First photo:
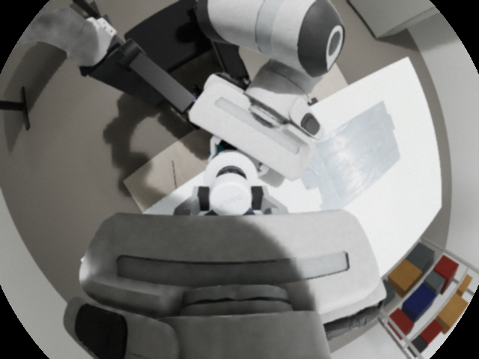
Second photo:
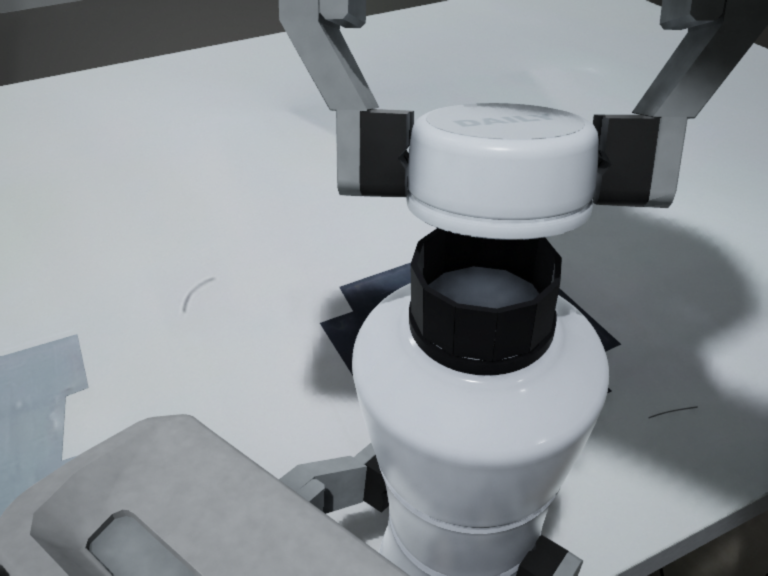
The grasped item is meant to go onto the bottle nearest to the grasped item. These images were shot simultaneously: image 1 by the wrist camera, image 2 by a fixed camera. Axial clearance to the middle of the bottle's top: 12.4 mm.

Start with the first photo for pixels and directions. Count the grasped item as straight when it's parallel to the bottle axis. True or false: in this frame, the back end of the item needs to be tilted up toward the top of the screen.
True
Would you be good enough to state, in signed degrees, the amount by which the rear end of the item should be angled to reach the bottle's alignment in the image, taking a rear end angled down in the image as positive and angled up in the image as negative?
-14°
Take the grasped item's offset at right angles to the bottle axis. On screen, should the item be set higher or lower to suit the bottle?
higher
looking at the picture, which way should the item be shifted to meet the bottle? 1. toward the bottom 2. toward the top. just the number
2
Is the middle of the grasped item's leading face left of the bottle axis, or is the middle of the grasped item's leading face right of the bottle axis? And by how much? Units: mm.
2 mm left
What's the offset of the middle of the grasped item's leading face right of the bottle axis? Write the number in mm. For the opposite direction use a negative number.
-2
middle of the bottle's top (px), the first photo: [231, 184]
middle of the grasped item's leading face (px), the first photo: [230, 191]
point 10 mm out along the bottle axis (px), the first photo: [231, 186]
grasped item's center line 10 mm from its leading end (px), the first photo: [230, 197]
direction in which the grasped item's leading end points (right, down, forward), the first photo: [-0.06, -0.42, 0.91]
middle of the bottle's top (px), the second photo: [486, 261]
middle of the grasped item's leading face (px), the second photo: [497, 205]
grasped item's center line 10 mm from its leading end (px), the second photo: [500, 160]
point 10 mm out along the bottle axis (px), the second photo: [489, 225]
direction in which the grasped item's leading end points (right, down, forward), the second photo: [0.00, 0.89, 0.46]
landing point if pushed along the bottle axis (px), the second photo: [492, 249]
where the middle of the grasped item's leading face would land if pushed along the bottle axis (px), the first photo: [230, 188]
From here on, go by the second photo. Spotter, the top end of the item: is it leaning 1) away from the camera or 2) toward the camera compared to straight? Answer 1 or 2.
1
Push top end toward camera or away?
toward
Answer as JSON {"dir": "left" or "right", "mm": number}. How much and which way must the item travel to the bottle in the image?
{"dir": "left", "mm": 1}
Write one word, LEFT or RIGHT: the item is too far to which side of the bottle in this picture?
RIGHT
